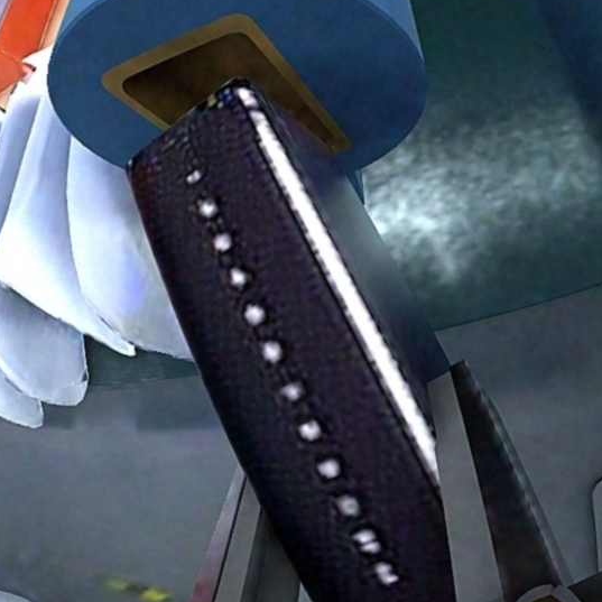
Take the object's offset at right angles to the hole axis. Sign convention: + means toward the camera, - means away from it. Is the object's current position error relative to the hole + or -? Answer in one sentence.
The error is -.
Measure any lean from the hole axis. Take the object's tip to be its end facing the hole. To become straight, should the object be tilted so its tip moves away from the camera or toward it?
It should be tilted so its tip moves toward the camera.
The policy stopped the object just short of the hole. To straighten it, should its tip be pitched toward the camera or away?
Its tip should be pitched toward the camera.
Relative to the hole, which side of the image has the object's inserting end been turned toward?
Left
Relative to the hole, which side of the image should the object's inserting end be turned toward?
Right
